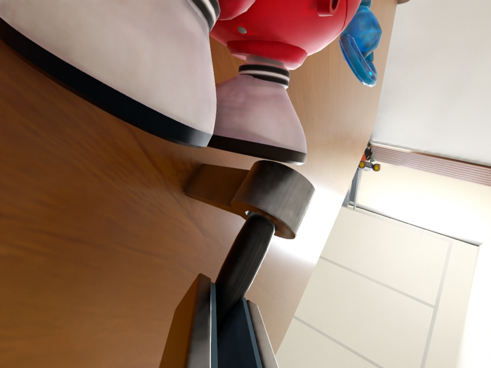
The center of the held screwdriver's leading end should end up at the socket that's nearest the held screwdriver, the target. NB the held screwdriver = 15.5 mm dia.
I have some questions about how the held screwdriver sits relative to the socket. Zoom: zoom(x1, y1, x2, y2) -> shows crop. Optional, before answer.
zoom(160, 170, 350, 360)
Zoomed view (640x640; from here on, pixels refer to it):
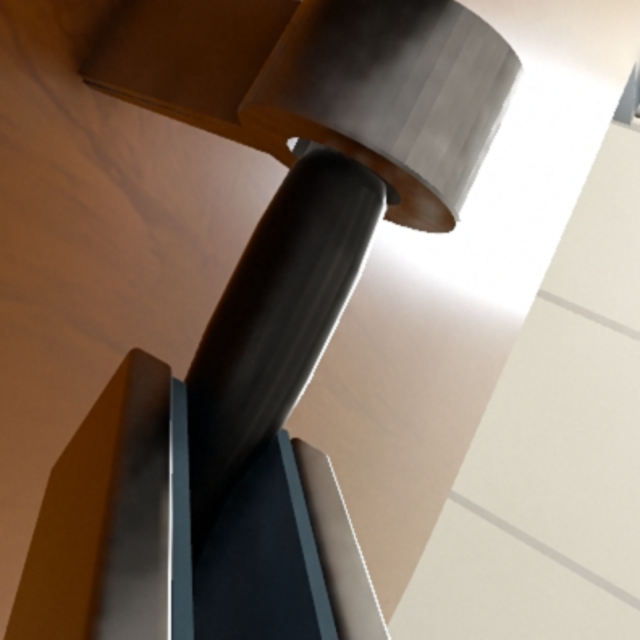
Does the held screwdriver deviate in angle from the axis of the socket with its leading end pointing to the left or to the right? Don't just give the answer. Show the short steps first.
Leading end at [351, 162]
30 mm back along its center line: [252, 363]
If it were straight, that would be at [247, 359]
The difference has a component of 6.4 px to the right
At about 7.74 px/mm, that's 6.4 / 7.74 = 0.8 mm
Its rear end leans asin(0.8 / 30) = 2° that way, so its leading end points to the left
So: left
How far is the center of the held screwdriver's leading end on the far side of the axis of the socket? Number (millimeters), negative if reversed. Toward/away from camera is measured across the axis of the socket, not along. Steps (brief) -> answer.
Leading end at [351, 162], socket at [343, 172]
Gap along the axis ≈ 1.5 mm
Pushed straight in, it lands at [356, 152]
Its miss has a component of 23.2 px nearer to the camera
Scale that way ≈ 1.69 px/mm
Offset = 23.2 / 1.69 = 13.7 mm
So: -13.7
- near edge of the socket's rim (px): [351, 157]
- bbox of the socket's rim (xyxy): [287, 138, 401, 205]
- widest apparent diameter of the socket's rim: 128 px
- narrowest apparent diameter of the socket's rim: 31 px
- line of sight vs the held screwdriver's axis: 76 degrees
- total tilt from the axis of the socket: 2 degrees
